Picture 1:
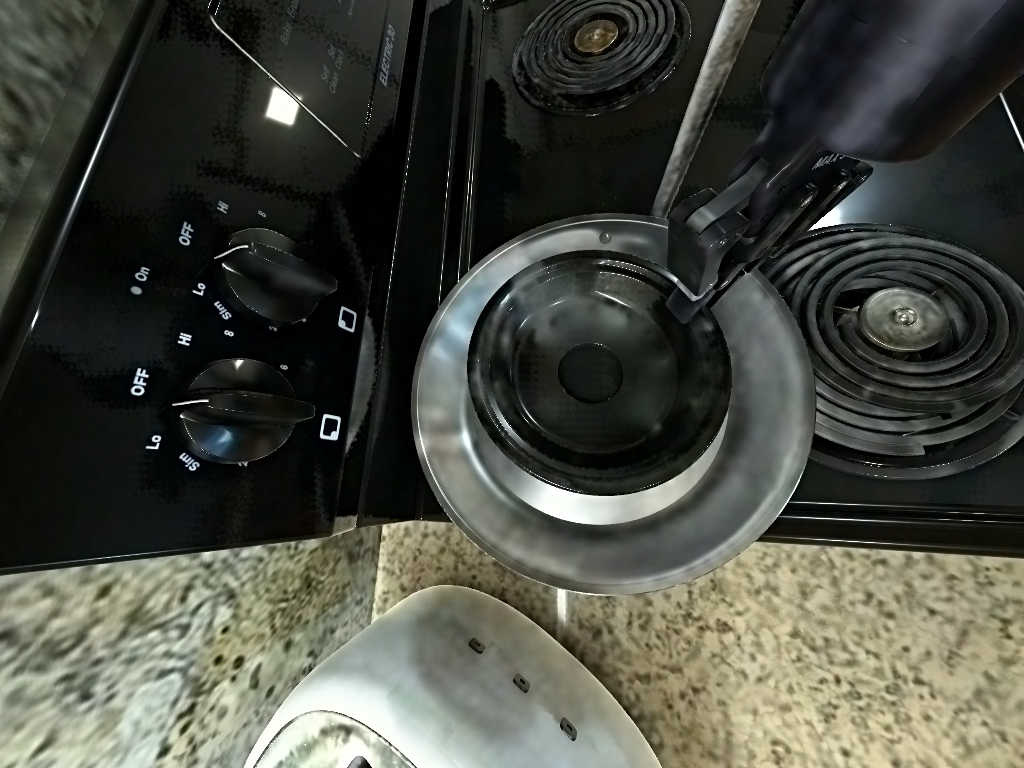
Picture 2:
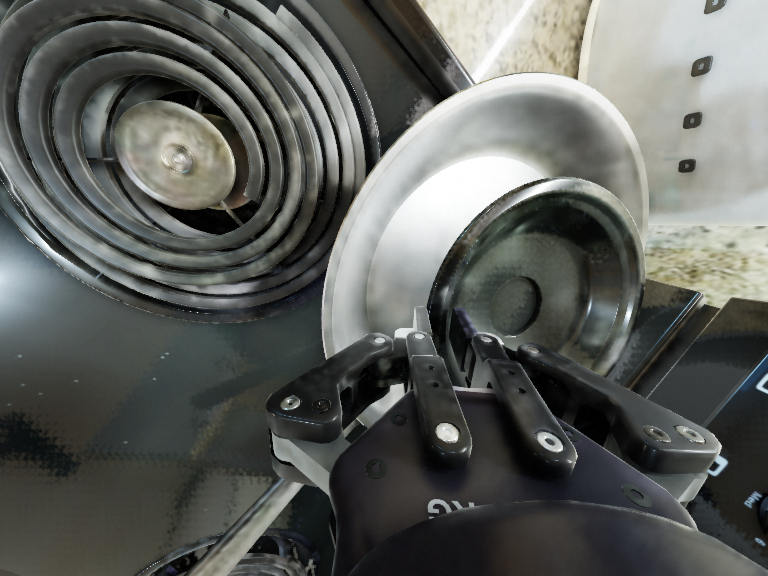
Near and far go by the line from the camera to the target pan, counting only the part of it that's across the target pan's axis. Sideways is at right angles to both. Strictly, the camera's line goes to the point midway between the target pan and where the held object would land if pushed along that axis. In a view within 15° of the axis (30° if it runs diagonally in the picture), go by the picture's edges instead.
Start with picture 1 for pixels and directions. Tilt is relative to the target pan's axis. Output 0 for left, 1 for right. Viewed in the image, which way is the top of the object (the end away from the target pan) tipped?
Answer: 1

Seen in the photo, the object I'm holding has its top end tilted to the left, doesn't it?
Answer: No

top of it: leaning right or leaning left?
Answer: right

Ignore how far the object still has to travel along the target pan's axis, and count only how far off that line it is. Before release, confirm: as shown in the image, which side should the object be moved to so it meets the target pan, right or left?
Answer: Left

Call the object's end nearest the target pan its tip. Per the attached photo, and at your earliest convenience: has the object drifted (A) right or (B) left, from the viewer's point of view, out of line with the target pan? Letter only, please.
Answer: A

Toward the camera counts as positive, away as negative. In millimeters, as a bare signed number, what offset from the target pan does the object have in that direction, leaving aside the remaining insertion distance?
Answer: -2.1

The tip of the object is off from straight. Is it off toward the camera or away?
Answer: away

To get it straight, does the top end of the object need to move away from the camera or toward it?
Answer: Away
